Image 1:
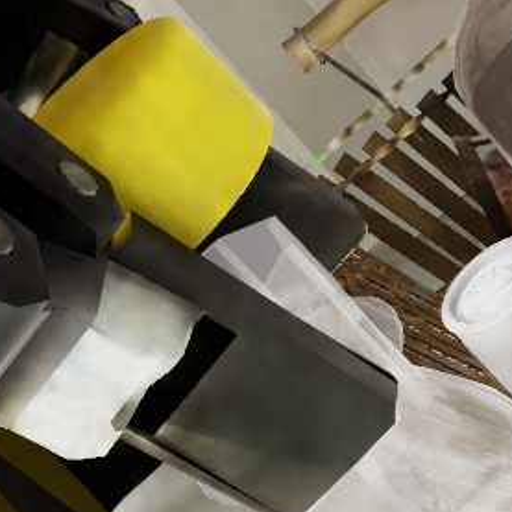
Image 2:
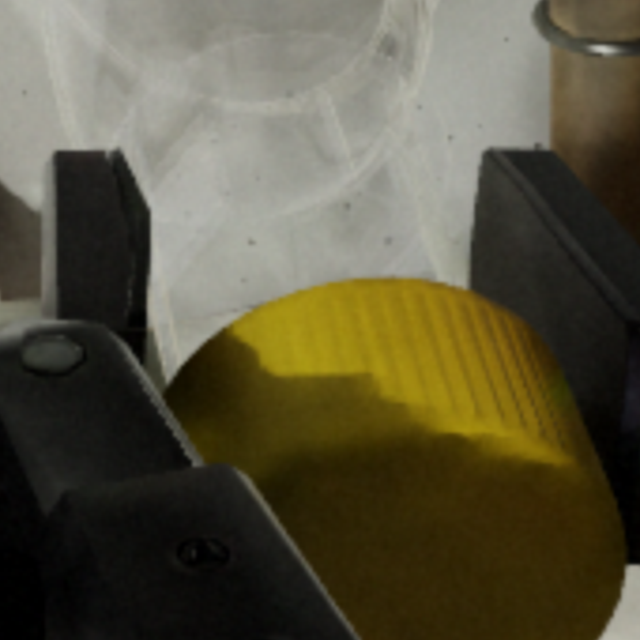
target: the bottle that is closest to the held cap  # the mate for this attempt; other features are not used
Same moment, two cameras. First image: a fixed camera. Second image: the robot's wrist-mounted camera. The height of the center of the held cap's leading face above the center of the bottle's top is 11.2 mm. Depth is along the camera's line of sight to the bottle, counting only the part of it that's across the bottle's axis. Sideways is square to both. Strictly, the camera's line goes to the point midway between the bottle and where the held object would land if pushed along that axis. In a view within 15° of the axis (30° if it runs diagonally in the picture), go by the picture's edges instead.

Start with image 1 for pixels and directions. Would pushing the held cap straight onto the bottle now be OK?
No. Shift the held cap 4.5 mm left. Then slide it straight on.
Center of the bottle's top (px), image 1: [200, 303]
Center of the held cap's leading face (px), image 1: [164, 213]
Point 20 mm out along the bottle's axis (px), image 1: [86, 190]
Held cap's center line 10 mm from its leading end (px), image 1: [105, 156]
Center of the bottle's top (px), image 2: [311, 311]
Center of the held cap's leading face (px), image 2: [357, 440]
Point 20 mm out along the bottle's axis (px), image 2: [359, 488]
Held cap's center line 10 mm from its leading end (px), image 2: [383, 535]
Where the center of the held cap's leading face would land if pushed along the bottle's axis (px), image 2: [330, 346]
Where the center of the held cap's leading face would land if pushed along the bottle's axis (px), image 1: [225, 276]
